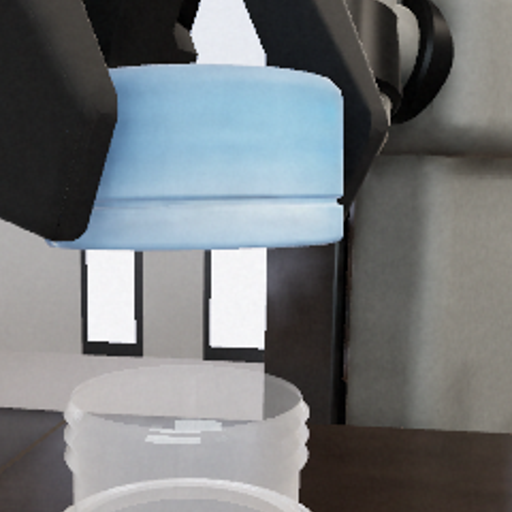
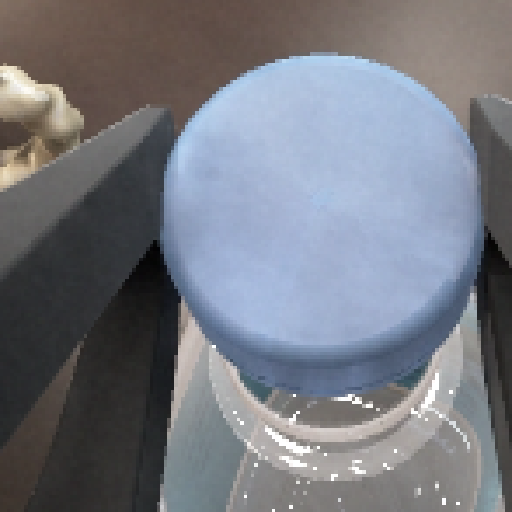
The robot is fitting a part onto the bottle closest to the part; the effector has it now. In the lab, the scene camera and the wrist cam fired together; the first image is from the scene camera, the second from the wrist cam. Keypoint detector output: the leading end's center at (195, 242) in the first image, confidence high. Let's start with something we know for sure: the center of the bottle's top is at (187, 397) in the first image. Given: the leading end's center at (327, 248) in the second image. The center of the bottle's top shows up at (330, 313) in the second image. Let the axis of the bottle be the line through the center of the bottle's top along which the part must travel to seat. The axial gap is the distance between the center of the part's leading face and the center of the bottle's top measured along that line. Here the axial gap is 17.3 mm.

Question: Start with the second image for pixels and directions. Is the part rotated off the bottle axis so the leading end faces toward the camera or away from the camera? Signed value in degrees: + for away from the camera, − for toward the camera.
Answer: 3

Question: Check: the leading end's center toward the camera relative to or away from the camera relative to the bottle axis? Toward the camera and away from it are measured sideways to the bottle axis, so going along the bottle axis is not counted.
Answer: away

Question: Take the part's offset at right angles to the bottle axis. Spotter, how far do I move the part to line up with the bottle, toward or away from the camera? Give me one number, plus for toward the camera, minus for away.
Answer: +2 mm
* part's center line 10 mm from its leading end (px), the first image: (192, 145)
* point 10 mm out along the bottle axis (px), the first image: (187, 308)
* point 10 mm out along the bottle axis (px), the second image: (326, 287)
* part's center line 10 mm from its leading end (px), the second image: (323, 218)
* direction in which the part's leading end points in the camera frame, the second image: [0.05, 0.39, 0.92]
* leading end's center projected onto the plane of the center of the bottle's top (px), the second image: (333, 297)
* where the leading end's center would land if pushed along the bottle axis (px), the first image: (194, 402)

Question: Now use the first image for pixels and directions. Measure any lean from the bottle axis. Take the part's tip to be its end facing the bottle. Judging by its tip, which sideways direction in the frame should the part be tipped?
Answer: Left

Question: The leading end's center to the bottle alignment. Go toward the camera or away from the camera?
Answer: away

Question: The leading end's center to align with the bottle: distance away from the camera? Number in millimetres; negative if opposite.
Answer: 2
